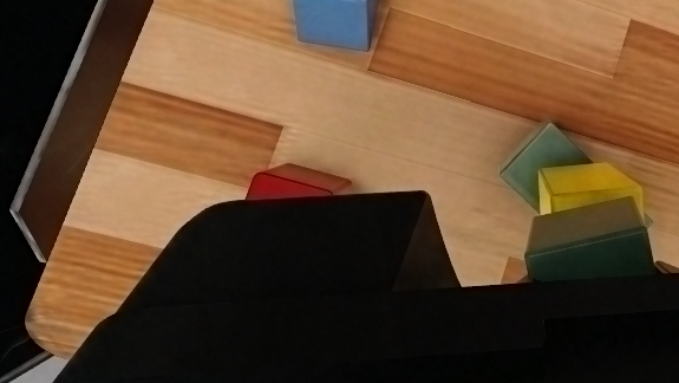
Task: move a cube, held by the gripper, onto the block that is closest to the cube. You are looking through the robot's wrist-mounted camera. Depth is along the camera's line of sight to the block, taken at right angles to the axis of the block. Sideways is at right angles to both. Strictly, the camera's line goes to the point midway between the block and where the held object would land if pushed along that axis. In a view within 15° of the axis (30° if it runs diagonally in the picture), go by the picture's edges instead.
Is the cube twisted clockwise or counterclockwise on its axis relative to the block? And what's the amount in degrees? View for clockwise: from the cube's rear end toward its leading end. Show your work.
Across its leading end, its midline runs from (541, 267) to (643, 243)
Matched to the block, that would run from (540, 259) to (644, 251)
So it's rolled about 8° counterclockwise
Answer: 8° counterclockwise
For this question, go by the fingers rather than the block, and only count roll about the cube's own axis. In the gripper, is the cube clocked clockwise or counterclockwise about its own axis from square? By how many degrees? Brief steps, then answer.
Across its leading end, its midline runs from (541, 267) to (643, 243)
Square in the fingers, that would run from (540, 258) to (644, 252)
So it's rolled about 9° counterclockwise
Answer: 9° counterclockwise
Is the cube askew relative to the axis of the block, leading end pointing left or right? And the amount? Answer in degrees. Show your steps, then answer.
Leading end at (592, 255)
10 mm back along its center line: (594, 269)
If it were straight, that would be at (598, 265)
The difference has a component of 5.1 px left
At about 3.89 px/mm, that's 5.1 / 3.89 = 1.3 mm
Its rear end leans asin(1.3 / 10) = 7° that way, so its leading end points right
Answer: 7° right
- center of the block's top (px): (600, 238)
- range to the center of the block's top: 18.6 cm
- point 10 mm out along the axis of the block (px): (606, 247)
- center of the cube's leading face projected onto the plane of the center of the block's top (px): (586, 244)
